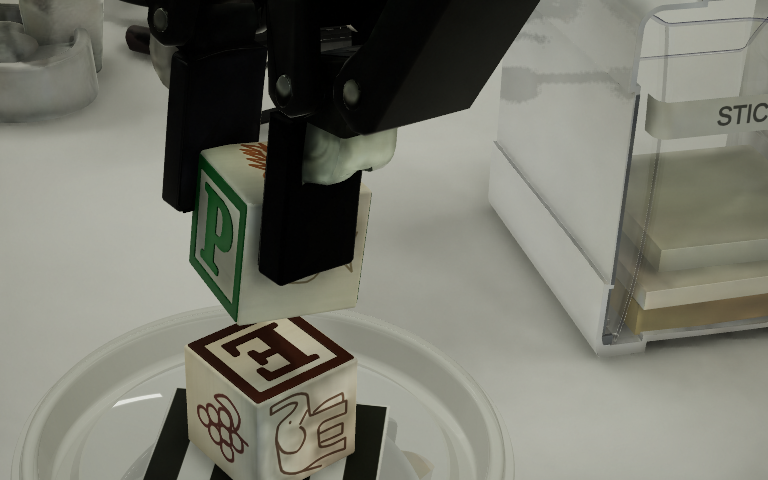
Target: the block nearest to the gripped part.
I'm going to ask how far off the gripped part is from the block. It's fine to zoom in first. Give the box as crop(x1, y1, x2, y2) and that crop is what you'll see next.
crop(70, 170, 380, 480)
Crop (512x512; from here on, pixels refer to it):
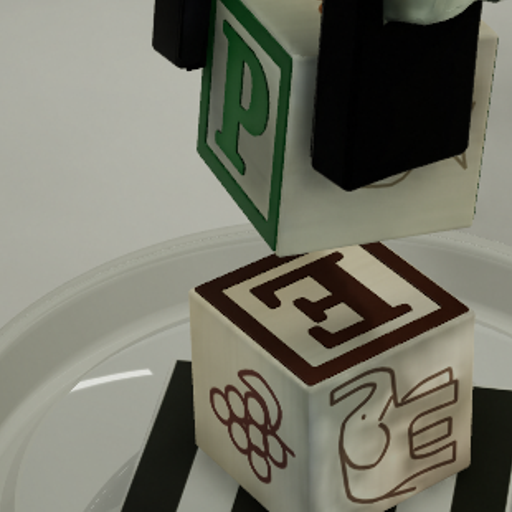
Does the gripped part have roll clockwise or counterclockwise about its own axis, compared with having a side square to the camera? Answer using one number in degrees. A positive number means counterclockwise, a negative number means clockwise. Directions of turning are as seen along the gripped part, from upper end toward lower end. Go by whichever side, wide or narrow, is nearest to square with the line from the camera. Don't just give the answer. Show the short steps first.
Across its lower end, its midline runs from [233, 205] to [428, 176]
Square to the camera, that would run from [225, 180] to [439, 201]
So it's rolled about 27° counterclockwise
=> 27
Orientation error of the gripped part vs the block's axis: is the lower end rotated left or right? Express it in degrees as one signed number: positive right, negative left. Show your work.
Lower end at [332, 190]
10 mm back along its center line: [339, 126]
If it were straight, that would be at [332, 129]
The difference has a component of 7.0 px right
At about 7.38 px/mm, that's 7.0 / 7.38 = 0.9 mm
Its upper end leans asin(0.9 / 10) = 5° that way, so its lower end points left
=> -5
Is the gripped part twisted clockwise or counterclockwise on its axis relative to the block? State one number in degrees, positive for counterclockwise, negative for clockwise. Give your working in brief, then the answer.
Across its lower end, its midline runs from [233, 205] to [428, 176]
Matched to the block, that would run from [244, 216] to [415, 166]
So it's rolled about 13° clockwise
=> -13
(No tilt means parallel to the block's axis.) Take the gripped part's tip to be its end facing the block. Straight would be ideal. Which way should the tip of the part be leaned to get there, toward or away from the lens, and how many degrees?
Away from the lens, 4°
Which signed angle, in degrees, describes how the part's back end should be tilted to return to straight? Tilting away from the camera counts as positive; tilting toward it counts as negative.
-4°
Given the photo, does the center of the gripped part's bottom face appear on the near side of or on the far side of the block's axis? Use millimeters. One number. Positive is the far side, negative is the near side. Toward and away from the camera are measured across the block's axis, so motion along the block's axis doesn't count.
0.3
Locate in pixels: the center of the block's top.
[331, 298]
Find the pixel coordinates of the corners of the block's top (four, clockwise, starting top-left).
[184, 286], [351, 215], [478, 309], [308, 390]
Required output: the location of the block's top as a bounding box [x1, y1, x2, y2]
[184, 215, 478, 390]
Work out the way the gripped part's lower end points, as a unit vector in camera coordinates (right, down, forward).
[-0.13, 0.88, 0.45]
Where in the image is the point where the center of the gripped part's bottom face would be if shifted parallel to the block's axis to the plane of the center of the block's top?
[333, 296]
